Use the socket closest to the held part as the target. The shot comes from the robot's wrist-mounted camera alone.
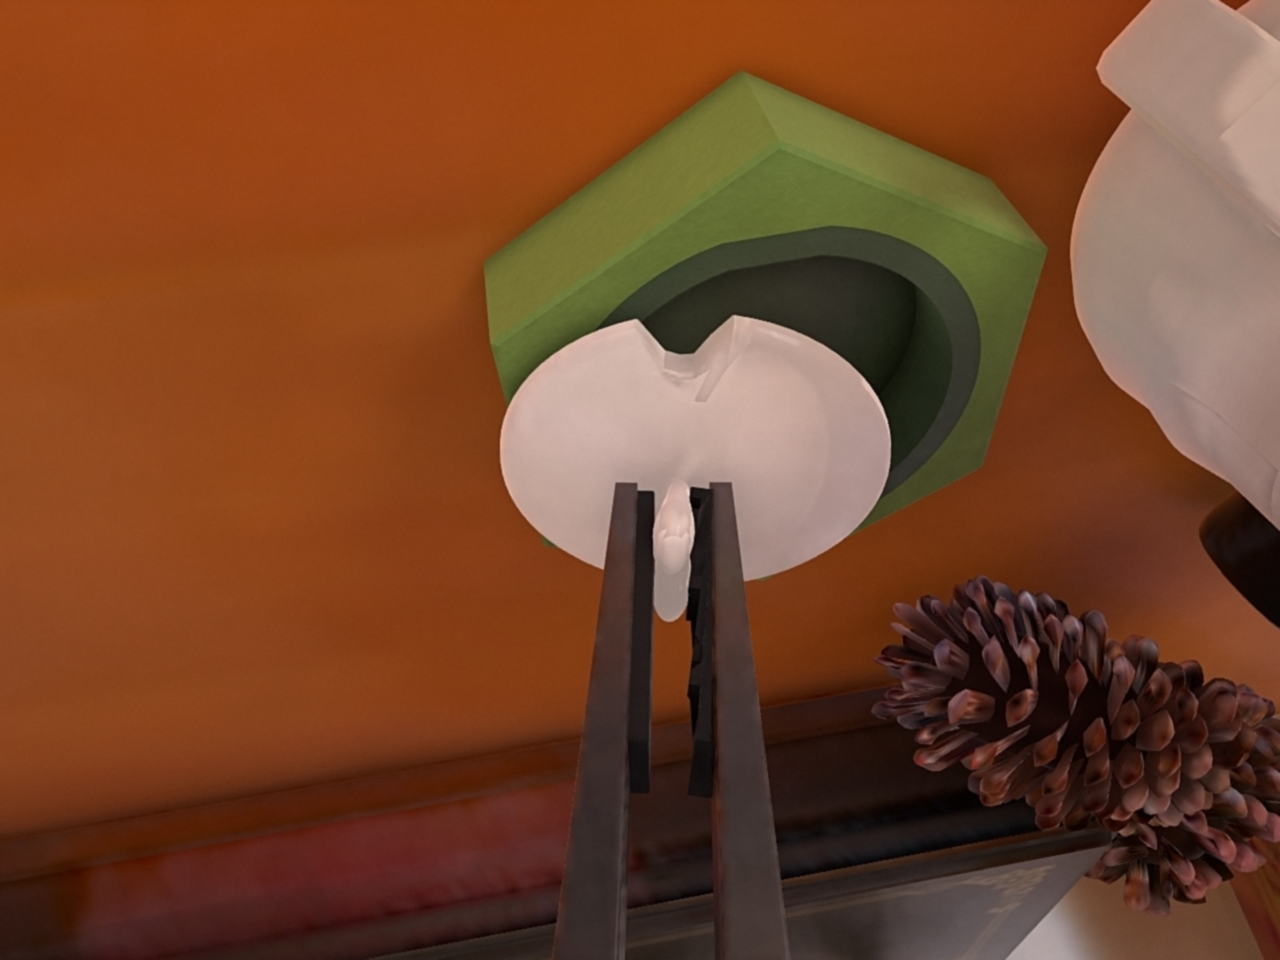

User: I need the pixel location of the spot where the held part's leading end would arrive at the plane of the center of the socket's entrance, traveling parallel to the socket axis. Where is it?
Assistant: (683, 429)
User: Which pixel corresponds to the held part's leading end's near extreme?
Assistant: (637, 313)
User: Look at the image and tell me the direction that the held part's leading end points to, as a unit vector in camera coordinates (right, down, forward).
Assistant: [0.04, -0.75, 0.66]
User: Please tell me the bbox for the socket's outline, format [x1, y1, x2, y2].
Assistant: [585, 254, 951, 534]
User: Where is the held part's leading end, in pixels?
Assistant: (692, 462)
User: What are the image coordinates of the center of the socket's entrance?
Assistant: (769, 415)
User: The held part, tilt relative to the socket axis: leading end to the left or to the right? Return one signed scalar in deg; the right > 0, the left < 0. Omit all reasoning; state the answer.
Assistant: 11.4
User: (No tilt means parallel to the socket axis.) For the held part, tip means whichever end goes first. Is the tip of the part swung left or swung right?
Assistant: It's swung right.
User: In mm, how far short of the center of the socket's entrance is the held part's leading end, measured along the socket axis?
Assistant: 9.2 mm
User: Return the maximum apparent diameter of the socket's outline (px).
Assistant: 380
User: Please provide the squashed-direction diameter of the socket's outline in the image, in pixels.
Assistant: 259
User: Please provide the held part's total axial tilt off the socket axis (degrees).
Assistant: 11.7
